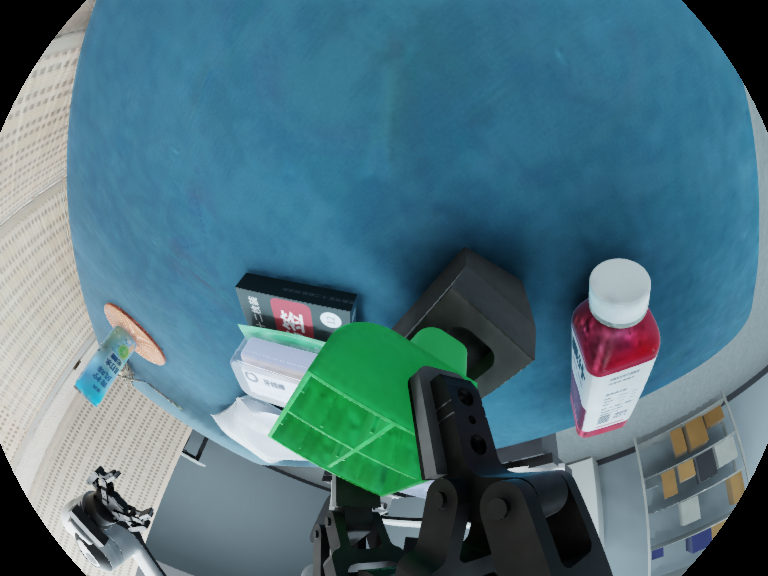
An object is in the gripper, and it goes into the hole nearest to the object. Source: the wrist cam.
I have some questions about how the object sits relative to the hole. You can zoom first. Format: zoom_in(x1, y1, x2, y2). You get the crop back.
zoom_in(270, 260, 530, 520)
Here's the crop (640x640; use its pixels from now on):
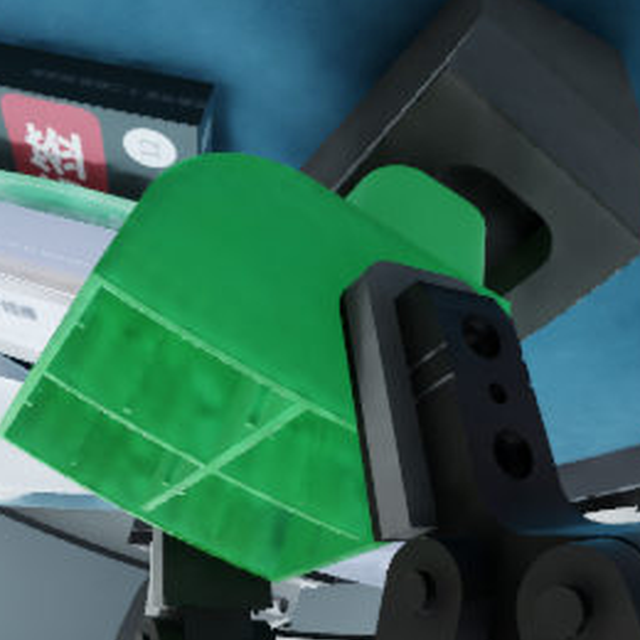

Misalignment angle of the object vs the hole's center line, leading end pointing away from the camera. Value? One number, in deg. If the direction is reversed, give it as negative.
-1.1

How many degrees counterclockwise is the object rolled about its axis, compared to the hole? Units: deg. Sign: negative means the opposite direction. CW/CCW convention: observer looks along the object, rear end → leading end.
-0.4

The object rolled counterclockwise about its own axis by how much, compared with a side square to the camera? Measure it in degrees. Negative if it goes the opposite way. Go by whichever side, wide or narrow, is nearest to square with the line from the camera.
-25.2

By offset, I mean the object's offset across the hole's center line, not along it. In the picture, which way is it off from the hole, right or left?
left

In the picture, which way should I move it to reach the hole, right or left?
right

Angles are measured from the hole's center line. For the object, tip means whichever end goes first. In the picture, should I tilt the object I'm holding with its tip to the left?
No
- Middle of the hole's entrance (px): (424, 277)
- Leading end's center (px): (361, 270)
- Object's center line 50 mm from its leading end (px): (308, 471)
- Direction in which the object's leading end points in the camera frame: [0.25, -0.46, 0.85]
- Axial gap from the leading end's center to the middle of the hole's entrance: 4.7 mm
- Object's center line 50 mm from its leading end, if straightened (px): (245, 437)
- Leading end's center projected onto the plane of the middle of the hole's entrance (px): (369, 258)
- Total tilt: 13.8°
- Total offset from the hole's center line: 12.9 mm
